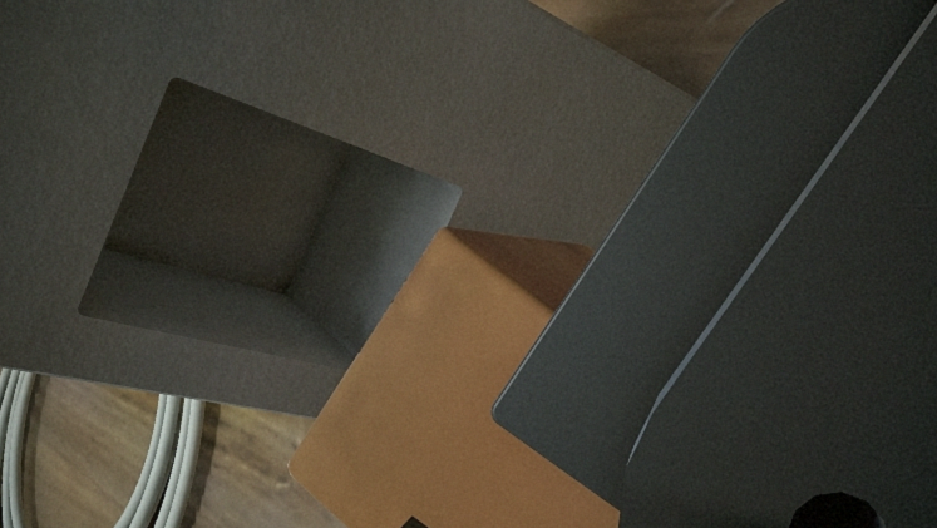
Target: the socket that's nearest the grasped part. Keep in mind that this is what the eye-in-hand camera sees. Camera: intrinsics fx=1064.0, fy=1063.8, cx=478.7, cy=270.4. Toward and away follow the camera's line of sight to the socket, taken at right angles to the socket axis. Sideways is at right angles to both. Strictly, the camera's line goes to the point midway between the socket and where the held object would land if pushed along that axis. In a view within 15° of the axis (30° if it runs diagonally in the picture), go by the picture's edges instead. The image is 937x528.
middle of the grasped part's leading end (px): x=453, y=338
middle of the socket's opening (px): x=288, y=245
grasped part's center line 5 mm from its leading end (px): x=481, y=360
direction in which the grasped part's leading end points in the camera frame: [-0.75, -0.58, 0.32]
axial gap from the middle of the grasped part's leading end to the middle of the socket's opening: 44 mm
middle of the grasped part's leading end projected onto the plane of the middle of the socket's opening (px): x=304, y=226

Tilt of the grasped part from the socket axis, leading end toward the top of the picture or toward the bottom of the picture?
up

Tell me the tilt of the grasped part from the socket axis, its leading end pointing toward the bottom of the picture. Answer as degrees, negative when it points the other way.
-2

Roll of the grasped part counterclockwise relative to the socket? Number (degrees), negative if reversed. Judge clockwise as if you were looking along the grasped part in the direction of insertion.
-1

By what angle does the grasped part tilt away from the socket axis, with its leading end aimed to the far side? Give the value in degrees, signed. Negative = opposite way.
-29
